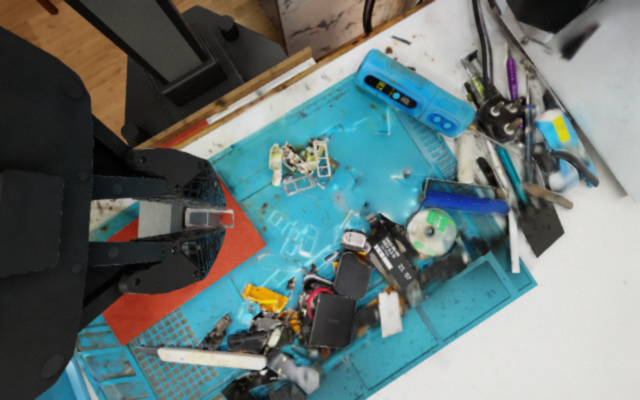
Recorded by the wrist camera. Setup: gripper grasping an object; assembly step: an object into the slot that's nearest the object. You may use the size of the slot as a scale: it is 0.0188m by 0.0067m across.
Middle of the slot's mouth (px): [184, 217]
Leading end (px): [185, 217]
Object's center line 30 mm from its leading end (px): [225, 218]
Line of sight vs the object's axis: 65 degrees
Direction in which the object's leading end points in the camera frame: [-1.00, -0.04, -0.07]
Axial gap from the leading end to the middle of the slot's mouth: 2.1 mm
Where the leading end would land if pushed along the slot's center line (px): [183, 217]
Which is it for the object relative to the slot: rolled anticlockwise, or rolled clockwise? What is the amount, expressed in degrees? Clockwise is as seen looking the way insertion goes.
Anticlockwise, 2 degrees
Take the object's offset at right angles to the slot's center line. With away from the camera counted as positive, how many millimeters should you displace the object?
2.3 mm
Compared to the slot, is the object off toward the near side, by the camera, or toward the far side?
Toward the near side, 2.3 mm.
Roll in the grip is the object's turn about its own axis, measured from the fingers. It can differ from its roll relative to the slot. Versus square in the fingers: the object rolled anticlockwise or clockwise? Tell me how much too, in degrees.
Anticlockwise, 4 degrees
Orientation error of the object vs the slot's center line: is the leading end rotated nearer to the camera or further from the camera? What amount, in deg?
Nearer, 4 degrees
